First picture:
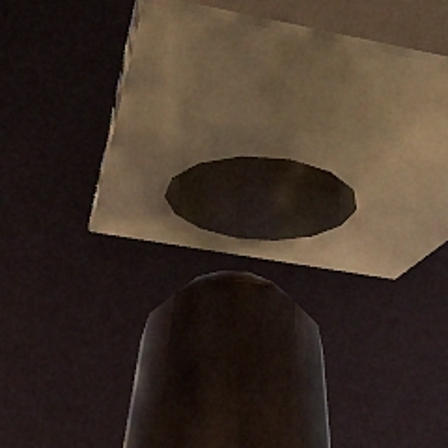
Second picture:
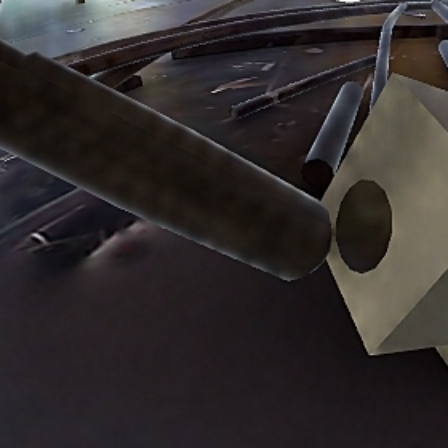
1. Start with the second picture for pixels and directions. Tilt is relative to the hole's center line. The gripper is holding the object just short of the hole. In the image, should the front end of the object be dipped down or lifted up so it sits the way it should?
up
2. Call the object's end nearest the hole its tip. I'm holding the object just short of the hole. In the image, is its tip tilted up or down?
Down
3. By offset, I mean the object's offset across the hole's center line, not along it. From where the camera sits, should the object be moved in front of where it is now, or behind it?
in front
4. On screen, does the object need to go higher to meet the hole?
Yes
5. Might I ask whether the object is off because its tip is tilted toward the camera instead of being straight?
No
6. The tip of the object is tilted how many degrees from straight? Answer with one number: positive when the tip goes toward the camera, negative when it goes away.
-11°
